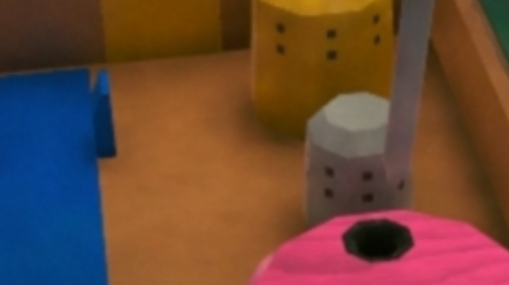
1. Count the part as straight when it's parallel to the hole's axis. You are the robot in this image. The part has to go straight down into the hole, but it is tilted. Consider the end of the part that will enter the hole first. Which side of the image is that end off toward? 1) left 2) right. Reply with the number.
1
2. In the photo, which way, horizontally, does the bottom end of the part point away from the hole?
Left
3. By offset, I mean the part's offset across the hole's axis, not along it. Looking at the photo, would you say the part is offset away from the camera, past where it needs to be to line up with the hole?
Yes
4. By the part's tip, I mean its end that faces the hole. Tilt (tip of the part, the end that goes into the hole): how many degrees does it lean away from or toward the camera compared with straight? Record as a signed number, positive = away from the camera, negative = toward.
3.3°
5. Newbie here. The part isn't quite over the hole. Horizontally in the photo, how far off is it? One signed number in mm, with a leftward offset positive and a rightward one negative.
-2 mm
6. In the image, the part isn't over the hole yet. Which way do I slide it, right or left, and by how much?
Left, 2 mm
